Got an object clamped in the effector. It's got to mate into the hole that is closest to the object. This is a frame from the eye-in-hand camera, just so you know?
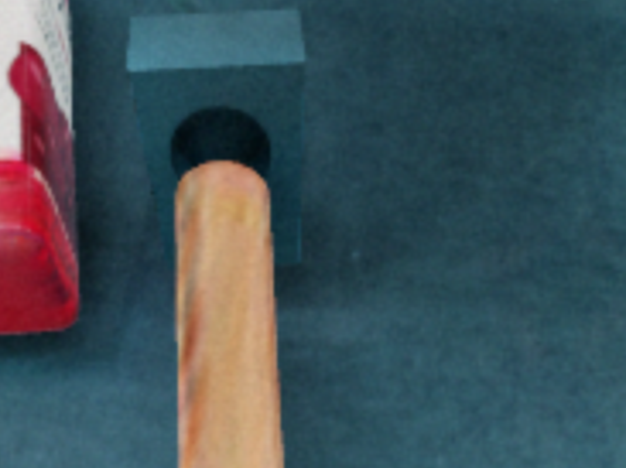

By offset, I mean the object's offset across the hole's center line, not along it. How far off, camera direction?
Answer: 1.7 mm too far from the camera.

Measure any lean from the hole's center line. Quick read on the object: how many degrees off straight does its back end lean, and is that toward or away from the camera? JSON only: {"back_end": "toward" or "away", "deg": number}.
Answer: {"back_end": "away", "deg": 12}

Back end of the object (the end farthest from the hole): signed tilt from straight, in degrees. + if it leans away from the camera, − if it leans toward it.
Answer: 12°
